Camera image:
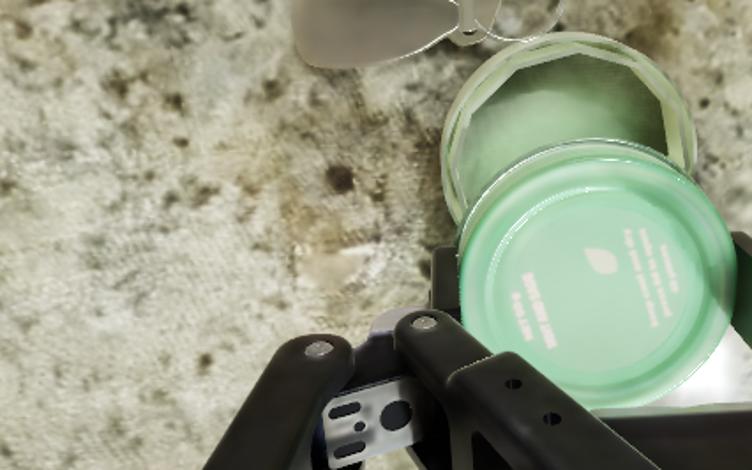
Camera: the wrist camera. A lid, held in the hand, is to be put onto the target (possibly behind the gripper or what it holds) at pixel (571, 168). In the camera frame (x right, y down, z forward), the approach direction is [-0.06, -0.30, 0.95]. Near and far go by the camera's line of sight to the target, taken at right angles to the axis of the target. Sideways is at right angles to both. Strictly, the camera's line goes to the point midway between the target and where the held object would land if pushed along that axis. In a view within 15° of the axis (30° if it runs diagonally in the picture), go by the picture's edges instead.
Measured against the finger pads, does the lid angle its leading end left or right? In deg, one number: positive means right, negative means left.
0
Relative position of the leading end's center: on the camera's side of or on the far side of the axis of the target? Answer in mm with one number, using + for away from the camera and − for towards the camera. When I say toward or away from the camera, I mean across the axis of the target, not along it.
25
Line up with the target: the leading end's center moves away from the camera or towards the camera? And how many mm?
25 mm towards
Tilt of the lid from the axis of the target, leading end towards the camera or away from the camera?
away
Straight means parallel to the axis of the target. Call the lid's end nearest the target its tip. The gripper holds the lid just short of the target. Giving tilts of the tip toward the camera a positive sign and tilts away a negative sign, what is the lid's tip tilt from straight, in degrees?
-5°
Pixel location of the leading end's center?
(586, 268)
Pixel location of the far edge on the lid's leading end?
(647, 371)
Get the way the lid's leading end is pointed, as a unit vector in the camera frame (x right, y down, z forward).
[-0.01, -0.23, 0.97]
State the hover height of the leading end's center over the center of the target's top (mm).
4
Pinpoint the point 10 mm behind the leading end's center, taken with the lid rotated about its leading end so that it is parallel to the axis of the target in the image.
(596, 288)
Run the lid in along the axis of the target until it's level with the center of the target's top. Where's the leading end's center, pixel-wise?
(582, 261)
